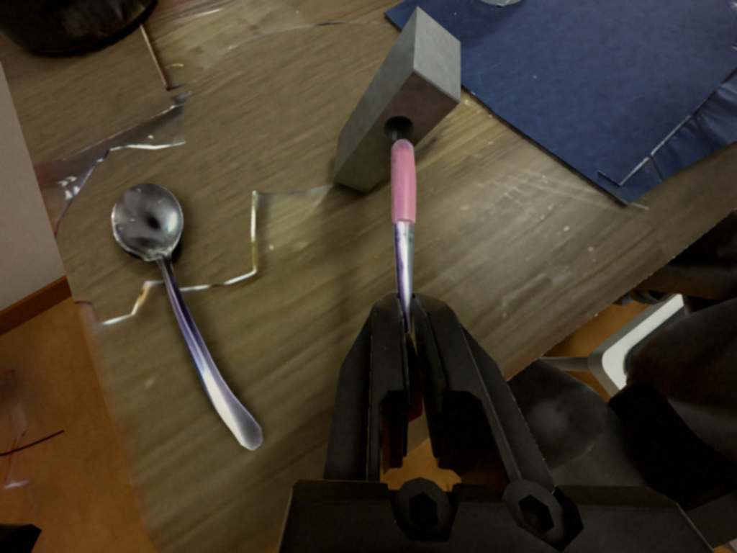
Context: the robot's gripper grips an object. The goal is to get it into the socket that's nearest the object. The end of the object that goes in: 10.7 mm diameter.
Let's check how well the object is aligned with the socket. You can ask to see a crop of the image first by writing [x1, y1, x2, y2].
[340, 110, 470, 240]
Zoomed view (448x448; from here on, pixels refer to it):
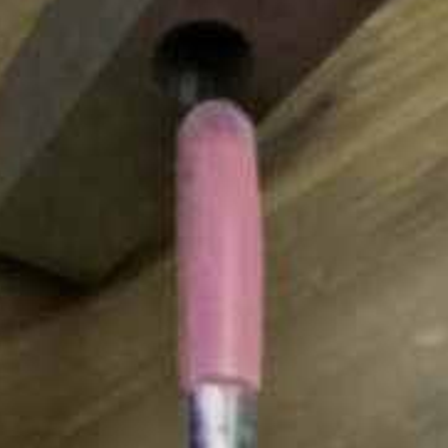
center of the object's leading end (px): (214, 113)
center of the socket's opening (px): (202, 64)
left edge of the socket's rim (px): (150, 62)
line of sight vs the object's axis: 46 degrees
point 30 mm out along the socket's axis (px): (188, 254)
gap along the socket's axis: 4.5 mm
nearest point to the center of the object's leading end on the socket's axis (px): (200, 90)
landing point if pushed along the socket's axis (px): (216, 87)
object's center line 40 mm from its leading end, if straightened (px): (196, 373)
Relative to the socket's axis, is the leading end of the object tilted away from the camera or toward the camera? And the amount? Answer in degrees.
away, 1 degree
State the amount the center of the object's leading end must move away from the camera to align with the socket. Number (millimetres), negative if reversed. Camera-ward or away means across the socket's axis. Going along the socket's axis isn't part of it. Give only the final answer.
-3.9
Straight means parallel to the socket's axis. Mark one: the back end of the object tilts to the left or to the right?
right
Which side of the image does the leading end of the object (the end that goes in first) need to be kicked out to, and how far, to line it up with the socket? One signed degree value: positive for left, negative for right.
-4°
